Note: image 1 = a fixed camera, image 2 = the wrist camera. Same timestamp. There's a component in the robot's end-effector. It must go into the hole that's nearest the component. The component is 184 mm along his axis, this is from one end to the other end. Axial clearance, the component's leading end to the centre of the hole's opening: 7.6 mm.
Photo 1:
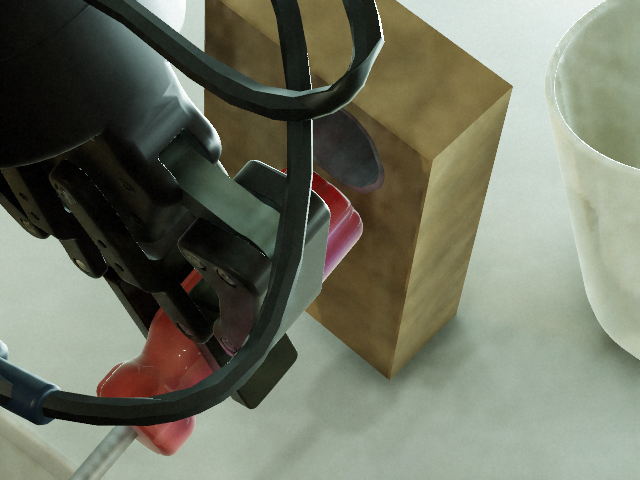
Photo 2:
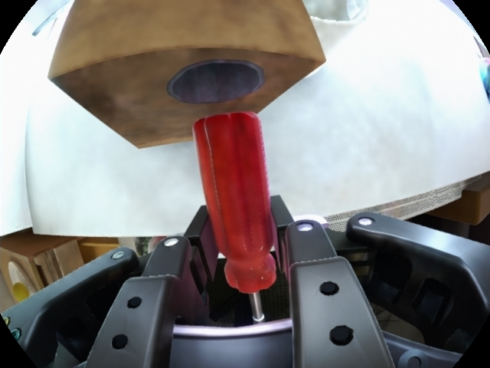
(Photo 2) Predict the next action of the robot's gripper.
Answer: Tilt the component's rear end 11° towards the camera, pivoting on its leading end. Shift the component 1.9 mm left and 14.2 mm towards the camera. Then guide it straight in.
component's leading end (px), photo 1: (328, 194)
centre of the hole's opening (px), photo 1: (335, 141)
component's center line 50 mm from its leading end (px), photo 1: (216, 324)
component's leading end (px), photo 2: (224, 115)
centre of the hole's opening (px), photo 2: (216, 85)
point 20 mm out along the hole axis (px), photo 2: (222, 137)
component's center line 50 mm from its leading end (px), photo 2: (241, 222)
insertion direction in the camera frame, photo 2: [-0.14, -0.99, -0.07]
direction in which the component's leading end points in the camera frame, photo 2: [-0.14, -0.96, -0.26]
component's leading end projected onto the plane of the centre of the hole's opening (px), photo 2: (222, 98)
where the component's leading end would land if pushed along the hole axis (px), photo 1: (346, 178)
